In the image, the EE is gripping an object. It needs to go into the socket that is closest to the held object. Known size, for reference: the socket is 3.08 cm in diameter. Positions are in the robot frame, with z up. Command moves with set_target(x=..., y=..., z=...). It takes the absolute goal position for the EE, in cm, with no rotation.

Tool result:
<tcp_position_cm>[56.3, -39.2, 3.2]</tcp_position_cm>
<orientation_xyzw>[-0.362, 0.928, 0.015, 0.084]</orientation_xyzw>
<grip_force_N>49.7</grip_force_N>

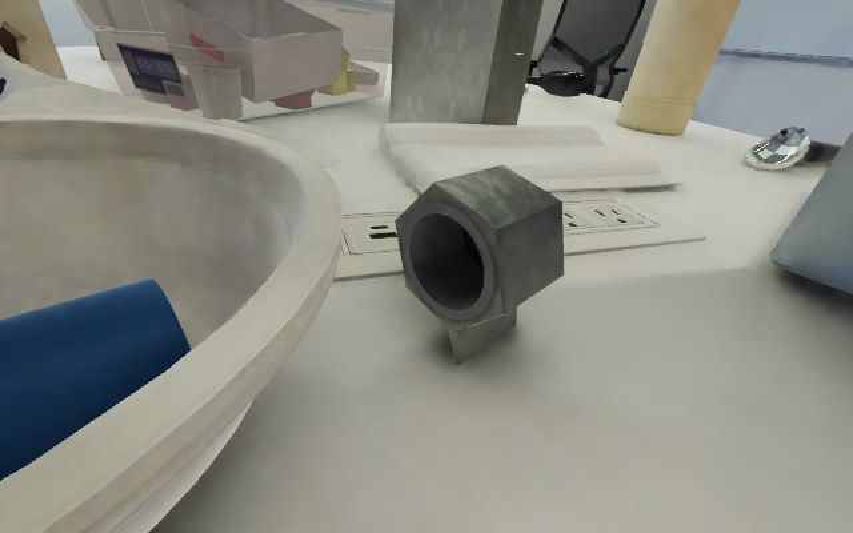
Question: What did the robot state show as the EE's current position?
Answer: [56.3, -39.2, 3.2]
